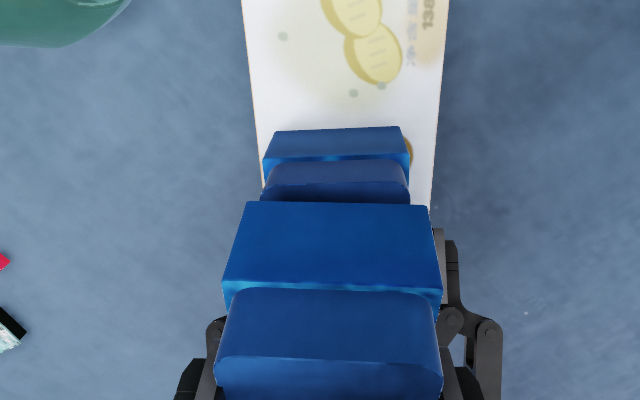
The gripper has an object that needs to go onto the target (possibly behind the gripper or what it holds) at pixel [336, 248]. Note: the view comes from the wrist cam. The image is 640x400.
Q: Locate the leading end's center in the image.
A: x=335, y=266
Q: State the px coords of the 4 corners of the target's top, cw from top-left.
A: x=255, y=185, x=412, y=179, x=407, y=304, x=272, y=305
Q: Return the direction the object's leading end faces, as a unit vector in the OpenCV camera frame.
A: [0.06, -0.61, 0.79]
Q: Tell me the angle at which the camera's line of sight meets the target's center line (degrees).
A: 33
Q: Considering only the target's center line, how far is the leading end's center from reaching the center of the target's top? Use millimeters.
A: 10.0 mm
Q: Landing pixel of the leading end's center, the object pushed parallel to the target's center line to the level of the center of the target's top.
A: x=335, y=252
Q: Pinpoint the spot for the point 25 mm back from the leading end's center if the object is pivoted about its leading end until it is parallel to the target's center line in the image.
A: x=333, y=309
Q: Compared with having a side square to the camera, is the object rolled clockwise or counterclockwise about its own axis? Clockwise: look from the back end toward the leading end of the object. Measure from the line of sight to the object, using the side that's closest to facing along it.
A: Counterclockwise
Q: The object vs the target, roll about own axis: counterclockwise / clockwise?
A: Clockwise
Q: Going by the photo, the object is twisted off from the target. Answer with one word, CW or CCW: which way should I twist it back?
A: CCW
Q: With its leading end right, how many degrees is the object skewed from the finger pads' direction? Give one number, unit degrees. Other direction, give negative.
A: +2
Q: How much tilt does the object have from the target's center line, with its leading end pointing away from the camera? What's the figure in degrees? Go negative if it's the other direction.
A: -11
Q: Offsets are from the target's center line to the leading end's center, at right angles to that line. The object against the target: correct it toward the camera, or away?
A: toward the camera
